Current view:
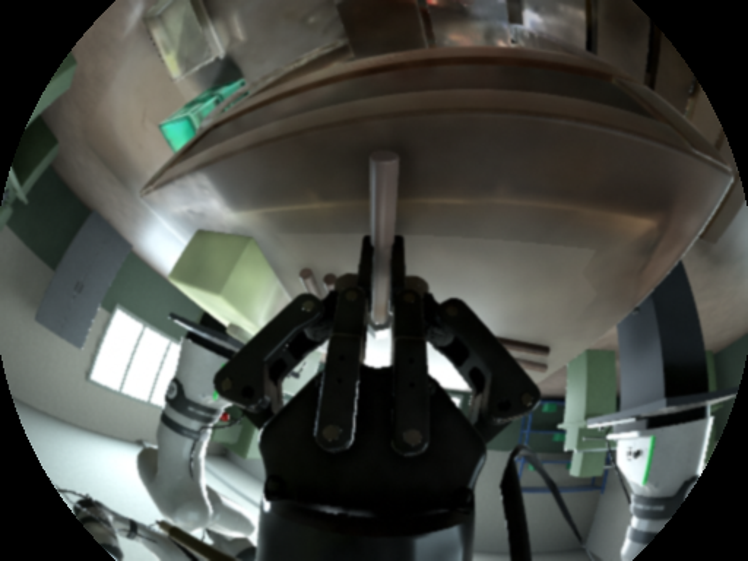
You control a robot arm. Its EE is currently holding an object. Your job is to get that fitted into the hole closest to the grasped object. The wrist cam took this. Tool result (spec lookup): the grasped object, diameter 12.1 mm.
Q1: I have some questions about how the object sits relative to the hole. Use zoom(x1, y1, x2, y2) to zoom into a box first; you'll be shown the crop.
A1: zoom(280, 210, 430, 360)
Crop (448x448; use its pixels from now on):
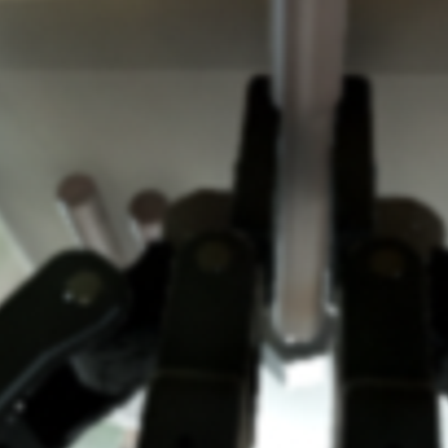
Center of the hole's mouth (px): (297, 326)
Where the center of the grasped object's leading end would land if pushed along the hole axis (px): (298, 339)
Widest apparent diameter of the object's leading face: 48 px
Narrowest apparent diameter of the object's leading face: 41 px
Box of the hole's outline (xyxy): [273, 304, 321, 349]
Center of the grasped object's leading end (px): (298, 323)
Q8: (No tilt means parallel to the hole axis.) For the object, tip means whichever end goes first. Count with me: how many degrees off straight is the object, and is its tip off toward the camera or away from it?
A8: 10 degrees, toward the camera.
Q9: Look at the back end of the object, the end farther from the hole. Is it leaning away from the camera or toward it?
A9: Away
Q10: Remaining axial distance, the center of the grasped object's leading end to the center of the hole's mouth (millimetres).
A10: Can't tell exactly at this size: about 7 to 29 mm. A closer look would help.
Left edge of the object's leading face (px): (273, 323)
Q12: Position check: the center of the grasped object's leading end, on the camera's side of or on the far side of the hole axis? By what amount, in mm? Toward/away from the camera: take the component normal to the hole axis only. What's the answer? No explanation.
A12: 3.7 mm to the camera's side
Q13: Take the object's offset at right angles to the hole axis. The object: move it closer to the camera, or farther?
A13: Farther
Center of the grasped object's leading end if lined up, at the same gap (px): (297, 310)
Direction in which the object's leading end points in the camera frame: [0.00, 0.64, 0.77]
